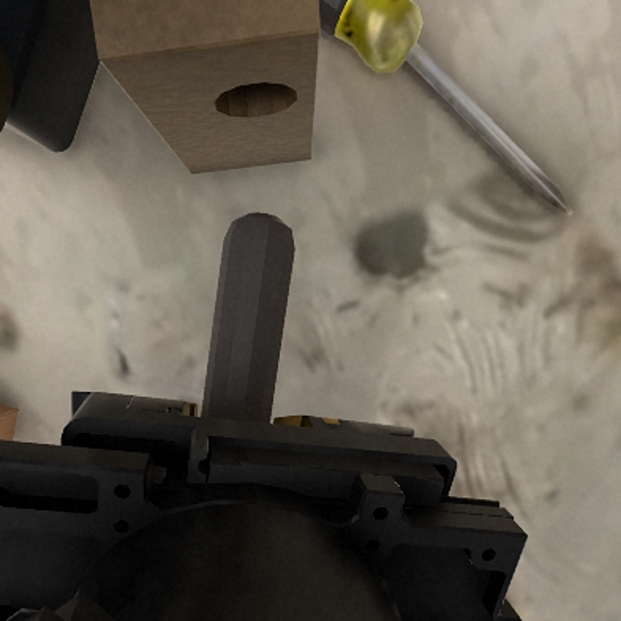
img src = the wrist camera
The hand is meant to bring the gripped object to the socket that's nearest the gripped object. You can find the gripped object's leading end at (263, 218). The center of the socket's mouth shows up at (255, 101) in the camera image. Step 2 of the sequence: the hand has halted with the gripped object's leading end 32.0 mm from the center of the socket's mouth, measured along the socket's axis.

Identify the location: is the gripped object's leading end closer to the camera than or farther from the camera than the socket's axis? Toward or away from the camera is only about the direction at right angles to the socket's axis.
Farther
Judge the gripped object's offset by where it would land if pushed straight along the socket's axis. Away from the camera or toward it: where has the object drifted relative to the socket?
Away from it
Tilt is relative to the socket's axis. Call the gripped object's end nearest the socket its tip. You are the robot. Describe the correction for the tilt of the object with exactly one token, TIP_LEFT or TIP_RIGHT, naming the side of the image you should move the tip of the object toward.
TIP_LEFT
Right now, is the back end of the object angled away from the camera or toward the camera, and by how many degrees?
Toward the camera, 8 degrees
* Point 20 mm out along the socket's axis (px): (262, 173)
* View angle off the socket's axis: 70°
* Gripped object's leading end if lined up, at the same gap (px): (265, 215)
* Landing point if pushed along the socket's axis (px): (253, 107)
